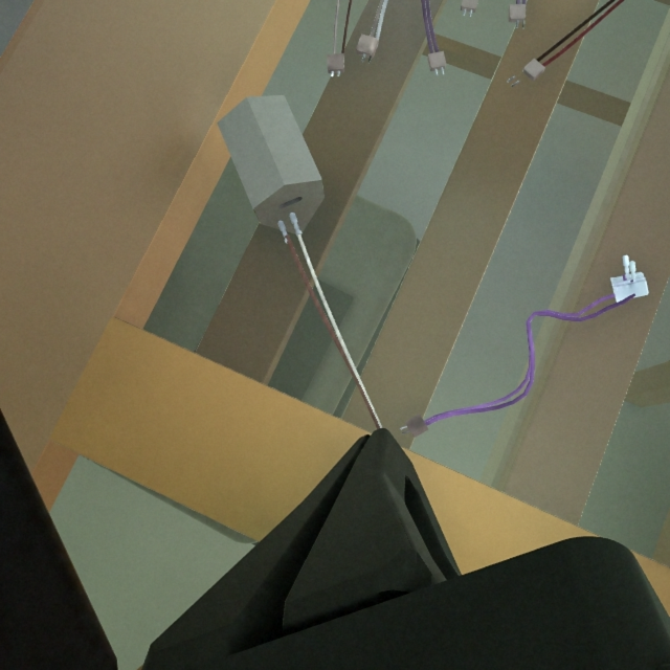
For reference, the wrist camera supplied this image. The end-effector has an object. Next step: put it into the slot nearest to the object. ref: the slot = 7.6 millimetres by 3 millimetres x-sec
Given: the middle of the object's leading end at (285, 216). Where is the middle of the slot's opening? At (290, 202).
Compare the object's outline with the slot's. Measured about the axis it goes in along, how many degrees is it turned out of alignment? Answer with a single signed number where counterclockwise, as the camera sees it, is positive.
+31 degrees
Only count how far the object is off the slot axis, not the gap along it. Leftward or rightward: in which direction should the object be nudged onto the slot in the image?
Rightward
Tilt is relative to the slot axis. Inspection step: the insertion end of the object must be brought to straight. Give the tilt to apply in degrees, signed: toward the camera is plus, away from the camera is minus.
6°
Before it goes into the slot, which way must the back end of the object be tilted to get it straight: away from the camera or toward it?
The back end must be tilted 6° away from the camera.
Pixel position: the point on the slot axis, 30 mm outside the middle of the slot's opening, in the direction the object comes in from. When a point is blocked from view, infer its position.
(329, 292)
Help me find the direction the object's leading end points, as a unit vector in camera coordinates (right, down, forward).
[-0.37, -0.88, 0.29]
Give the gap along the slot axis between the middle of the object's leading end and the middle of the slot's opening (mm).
4 mm
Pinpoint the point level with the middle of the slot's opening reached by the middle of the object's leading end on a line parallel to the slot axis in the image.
(281, 206)
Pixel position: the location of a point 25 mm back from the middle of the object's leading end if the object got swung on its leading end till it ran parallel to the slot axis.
(318, 292)
